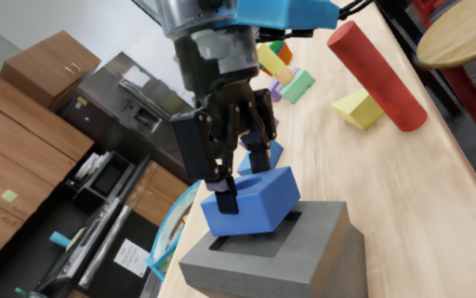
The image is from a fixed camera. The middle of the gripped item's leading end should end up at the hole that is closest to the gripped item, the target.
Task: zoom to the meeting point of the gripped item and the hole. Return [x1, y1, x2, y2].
[160, 118, 340, 298]
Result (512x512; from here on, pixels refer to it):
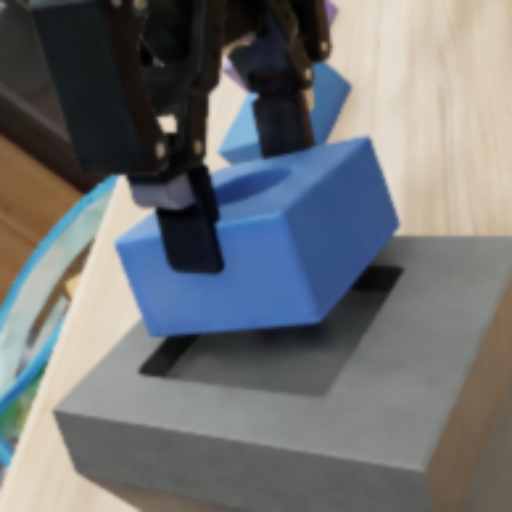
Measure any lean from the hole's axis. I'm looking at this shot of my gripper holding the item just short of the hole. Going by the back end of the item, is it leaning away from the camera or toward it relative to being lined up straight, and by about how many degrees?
Away from the camera, 9°
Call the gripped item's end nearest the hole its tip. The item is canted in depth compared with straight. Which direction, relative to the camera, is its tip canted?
Toward the camera
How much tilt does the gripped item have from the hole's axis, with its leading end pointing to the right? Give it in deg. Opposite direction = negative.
+4
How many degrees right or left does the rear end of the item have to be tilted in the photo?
4° right.
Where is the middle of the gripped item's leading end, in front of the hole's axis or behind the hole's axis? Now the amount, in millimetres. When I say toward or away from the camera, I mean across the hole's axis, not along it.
8.3 mm behind
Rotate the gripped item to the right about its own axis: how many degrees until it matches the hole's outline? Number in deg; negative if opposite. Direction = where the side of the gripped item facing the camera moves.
0
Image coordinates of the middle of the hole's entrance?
(273, 319)
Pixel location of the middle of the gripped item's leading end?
(278, 280)
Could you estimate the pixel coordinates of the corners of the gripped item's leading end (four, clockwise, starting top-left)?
(144, 339), (246, 247), (404, 224), (321, 325)
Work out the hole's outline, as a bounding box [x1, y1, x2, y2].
[132, 261, 406, 398]
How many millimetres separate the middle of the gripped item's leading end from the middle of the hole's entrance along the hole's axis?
10.1 mm
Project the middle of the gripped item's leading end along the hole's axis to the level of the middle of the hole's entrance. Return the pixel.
(284, 303)
